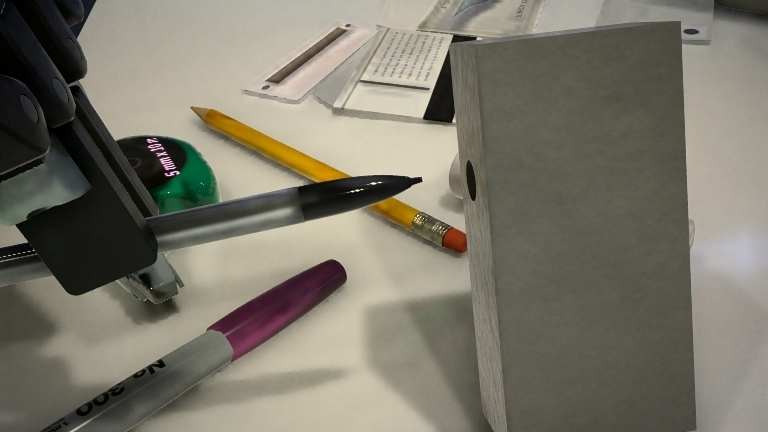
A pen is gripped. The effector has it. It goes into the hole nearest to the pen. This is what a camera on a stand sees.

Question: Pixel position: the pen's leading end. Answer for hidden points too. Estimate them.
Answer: [422, 179]

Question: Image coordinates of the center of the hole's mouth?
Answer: [471, 180]

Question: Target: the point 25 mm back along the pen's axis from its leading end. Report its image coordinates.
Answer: [316, 201]

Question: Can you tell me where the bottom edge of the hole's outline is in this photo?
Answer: [473, 201]

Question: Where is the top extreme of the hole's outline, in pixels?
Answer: [468, 159]

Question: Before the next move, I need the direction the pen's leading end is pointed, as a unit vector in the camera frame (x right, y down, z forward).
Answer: [0.98, -0.20, 0.08]

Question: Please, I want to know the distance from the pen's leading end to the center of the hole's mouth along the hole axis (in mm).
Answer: 12 mm

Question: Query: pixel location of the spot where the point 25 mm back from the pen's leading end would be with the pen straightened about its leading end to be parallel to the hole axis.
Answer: [315, 193]

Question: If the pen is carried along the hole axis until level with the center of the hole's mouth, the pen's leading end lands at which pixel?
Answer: [470, 173]

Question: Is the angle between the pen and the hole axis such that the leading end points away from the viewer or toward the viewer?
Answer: toward

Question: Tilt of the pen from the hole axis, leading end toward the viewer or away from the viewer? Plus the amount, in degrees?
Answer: toward, 1.6°

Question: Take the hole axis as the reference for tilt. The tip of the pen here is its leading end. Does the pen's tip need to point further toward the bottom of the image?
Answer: Yes
